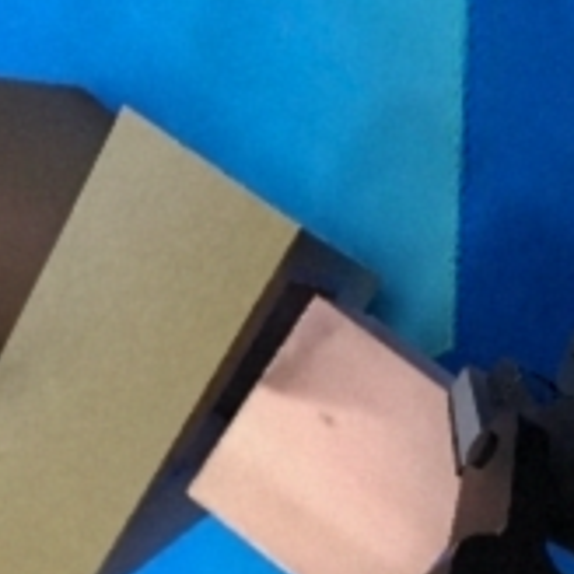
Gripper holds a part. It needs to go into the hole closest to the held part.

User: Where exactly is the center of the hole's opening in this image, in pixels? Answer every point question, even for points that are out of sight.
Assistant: (265, 373)
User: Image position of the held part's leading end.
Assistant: (291, 392)
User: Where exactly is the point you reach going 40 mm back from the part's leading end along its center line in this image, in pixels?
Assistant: (426, 494)
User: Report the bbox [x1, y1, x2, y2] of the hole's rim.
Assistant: [170, 280, 338, 479]
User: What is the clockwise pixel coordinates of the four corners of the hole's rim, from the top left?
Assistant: (289, 280), (338, 292), (249, 435), (170, 479)
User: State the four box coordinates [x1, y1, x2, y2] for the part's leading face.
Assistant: [185, 294, 371, 493]
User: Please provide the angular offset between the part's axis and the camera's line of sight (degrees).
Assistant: 75 deg
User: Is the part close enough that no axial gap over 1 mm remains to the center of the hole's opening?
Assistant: no
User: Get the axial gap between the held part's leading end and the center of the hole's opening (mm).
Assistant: 10 mm
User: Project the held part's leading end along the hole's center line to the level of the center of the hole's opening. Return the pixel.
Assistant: (256, 368)
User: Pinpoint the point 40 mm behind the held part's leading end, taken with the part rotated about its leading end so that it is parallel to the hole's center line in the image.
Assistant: (430, 486)
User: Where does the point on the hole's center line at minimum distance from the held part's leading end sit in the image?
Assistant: (297, 395)
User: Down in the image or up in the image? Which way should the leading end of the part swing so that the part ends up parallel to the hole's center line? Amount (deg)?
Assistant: down, 3 deg
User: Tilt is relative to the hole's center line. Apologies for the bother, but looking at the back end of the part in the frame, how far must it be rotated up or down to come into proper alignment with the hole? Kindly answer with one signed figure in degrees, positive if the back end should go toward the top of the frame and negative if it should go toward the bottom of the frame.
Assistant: +3°
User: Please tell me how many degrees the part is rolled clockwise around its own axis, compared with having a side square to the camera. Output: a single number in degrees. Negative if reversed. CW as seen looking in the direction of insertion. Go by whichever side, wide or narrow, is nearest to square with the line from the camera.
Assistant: -14
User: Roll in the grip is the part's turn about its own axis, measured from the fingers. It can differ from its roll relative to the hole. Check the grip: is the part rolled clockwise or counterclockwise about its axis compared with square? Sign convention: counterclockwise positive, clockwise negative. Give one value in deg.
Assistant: -10
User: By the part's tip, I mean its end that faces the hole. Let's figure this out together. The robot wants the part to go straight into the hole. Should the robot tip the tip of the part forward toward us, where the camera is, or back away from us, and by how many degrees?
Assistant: Forward toward us, 5 degrees.
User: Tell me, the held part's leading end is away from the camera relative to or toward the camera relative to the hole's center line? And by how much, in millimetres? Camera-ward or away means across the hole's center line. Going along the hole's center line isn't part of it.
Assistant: Can't tell exactly from this view: probably between 16 mm toward and 2 mm away. A closer look or another angle would help.
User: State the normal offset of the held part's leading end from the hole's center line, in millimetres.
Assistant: 11 mm
